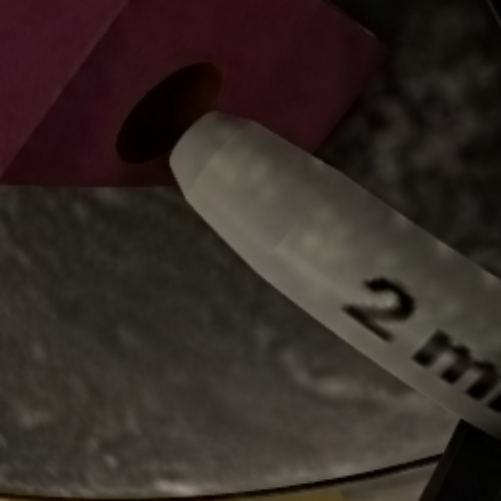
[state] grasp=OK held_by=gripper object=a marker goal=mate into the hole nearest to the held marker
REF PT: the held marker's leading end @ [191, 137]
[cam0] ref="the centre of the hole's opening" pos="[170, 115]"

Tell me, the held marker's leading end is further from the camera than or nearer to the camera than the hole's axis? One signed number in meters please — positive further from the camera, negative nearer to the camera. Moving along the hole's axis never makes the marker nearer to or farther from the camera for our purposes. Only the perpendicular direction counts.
-0.003
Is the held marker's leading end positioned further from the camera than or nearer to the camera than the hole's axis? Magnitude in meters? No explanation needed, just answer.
nearer, 0.003 m
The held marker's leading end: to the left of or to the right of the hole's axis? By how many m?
0.000 m
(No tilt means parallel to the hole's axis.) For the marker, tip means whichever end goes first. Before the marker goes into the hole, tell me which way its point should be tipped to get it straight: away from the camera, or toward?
Away
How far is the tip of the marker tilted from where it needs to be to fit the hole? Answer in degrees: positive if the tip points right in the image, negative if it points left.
-6.2°
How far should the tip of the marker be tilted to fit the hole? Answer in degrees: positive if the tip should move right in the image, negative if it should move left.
+6.2°
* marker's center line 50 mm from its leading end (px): [468, 336]
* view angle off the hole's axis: 63.5°
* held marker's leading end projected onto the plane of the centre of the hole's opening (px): [163, 108]
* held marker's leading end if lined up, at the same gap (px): [198, 143]
